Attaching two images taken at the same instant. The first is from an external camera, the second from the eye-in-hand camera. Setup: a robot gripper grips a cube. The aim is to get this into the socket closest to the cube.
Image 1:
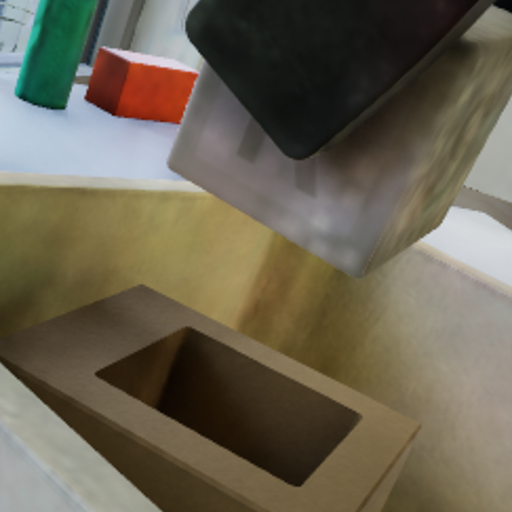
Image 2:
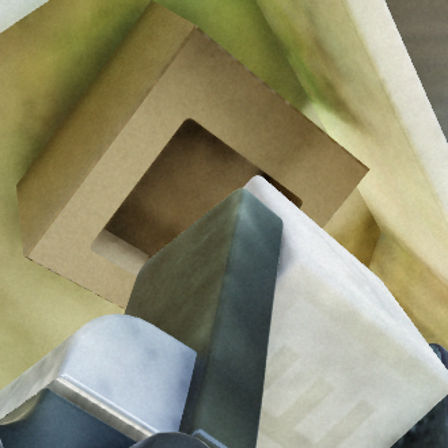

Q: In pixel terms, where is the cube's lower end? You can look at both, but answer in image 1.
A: (305,199)
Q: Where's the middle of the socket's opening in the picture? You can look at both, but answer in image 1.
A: (235,396)
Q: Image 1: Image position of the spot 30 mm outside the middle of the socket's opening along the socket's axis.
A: (310,207)
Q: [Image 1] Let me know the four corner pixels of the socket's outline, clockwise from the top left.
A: (91,374), (187,325), (365,416), (298,489)
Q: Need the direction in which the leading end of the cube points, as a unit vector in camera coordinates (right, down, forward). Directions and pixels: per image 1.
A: [-0.28, 0.81, 0.51]
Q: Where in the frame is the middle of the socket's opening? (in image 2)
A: (201,224)
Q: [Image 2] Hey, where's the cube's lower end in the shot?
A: (258,293)
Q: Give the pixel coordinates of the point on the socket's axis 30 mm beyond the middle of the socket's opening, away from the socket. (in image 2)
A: (249,295)
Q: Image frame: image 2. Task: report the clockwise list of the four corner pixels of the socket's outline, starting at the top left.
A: (187,115), (304,201), (212,318), (87,248)
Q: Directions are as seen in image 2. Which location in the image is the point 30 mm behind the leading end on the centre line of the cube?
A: (301,407)
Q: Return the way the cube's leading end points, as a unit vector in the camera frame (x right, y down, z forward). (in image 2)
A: [-0.18, -0.37, 0.91]
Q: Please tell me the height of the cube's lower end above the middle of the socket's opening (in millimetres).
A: 31 mm
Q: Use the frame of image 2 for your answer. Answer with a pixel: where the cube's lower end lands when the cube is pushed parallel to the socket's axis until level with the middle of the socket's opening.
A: (208,221)
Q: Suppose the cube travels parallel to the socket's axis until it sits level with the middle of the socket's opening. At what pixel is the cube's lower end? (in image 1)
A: (230,390)
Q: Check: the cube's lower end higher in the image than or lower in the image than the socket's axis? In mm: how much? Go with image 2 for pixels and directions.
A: 0 mm
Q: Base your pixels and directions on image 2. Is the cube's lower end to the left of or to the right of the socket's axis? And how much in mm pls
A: Right, 2 mm
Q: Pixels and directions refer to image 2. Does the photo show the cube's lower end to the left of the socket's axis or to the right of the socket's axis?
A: Right
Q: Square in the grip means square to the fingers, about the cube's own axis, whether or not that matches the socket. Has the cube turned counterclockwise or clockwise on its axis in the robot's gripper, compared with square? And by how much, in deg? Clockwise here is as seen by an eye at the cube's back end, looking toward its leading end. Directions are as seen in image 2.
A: 0°
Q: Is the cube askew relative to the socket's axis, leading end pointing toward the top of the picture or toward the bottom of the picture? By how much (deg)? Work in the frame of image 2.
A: Down, 1°
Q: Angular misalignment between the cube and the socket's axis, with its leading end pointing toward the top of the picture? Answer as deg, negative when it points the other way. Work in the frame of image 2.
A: -1
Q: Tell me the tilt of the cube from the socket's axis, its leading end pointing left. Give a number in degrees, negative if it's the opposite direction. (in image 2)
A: -9
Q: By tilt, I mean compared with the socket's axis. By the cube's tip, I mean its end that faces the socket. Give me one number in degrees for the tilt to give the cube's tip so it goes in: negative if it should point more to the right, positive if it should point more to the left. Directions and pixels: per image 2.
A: +9°
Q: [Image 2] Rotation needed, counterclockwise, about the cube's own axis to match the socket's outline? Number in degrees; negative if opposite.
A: 4
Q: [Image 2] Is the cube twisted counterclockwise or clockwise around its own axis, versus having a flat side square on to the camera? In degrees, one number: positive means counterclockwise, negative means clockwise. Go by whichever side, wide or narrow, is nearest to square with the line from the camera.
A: 28
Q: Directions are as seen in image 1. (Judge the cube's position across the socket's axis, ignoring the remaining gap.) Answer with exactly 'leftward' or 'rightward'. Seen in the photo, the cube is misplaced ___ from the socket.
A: leftward
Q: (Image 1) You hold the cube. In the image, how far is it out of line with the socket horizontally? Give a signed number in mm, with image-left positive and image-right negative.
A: +1 mm
